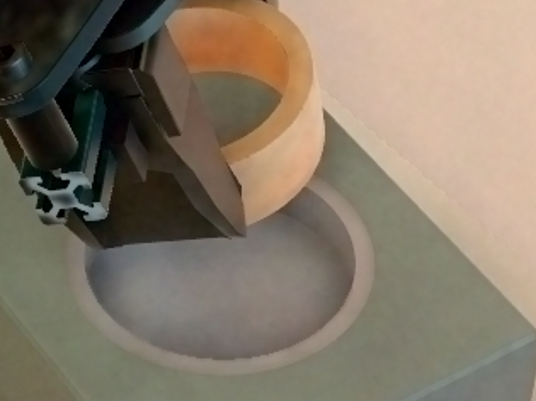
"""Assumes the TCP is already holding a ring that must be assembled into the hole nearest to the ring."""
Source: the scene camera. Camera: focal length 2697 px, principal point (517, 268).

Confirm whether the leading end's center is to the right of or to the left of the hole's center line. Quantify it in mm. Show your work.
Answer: Leading end at (203, 142), hole at (220, 257)
Gap along the axis ≈ 11.6 mm
Pushed straight in, it lands at (201, 191)
Its miss has a component of 21.7 px to the left
Scale that way ≈ 6.01 px/mm
Offset = 21.7 / 6.01 = 3.6 mm
Final answer: left, 3.6 mm

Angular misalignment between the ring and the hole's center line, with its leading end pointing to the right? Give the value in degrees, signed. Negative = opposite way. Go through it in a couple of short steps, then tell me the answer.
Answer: Leading end at (203, 142)
10 mm back along its center line: (194, 102)
If it were straight, that would be at (205, 98)
The difference has a component of 10.8 px to the left
At about 6.16 px/mm, that's 10.8 / 6.16 = 1.8 mm
Its top leans asin(1.8 / 10) = 10° that way, so its leading end points to the right
Final answer: 10

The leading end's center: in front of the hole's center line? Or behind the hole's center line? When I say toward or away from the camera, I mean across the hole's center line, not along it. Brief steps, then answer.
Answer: Leading end at (203, 142), hole at (220, 257)
Gap along the axis ≈ 11.6 mm
Pushed straight in, it lands at (201, 191)
Its miss has a component of 65.8 px away from the viewer
Scale that way ≈ 4.31 px/mm
Offset = 65.8 / 4.31 = 15.3 mm
Final answer: behind
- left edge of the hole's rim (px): (84, 251)
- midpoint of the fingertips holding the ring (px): (203, 130)
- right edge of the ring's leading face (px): (325, 134)
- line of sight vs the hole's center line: 43°
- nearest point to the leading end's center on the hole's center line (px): (222, 209)
